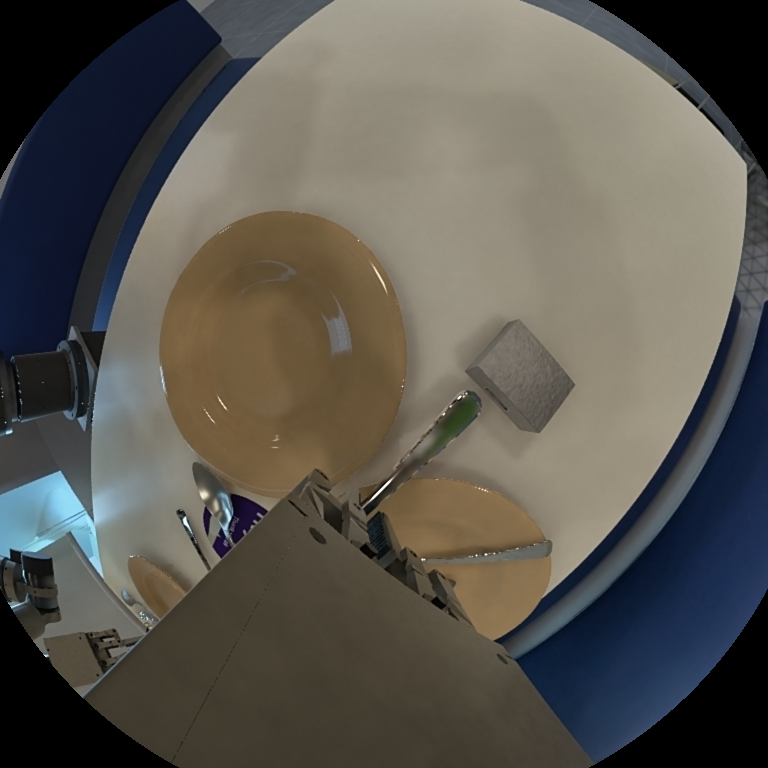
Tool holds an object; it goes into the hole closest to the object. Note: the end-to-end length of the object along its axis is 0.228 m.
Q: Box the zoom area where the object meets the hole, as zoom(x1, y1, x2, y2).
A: zoom(380, 280, 570, 470)
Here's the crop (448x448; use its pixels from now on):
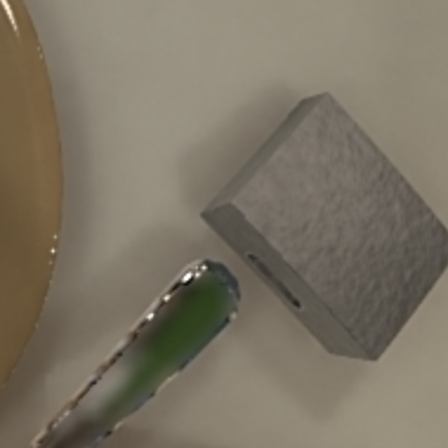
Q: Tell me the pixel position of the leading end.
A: (228, 272)
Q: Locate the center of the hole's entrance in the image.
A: (275, 281)
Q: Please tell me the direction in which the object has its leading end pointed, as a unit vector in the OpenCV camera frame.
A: [0.71, -0.70, 0.07]
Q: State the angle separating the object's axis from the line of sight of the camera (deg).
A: 75 deg
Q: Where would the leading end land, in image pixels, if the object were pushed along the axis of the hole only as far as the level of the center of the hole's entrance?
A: (248, 250)
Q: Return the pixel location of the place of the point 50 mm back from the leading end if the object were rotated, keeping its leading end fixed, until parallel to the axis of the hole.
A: (97, 412)
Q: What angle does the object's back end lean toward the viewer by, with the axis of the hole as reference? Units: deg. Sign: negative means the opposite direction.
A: +1
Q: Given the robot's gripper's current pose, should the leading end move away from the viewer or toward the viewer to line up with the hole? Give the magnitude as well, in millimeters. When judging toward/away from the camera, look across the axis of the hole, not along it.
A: Can't tell exactly from this view: somewhere between 1.0 mm away and 11.0 mm away. A closer look or another angle would help.
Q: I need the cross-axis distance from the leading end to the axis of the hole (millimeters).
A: 12.0 mm
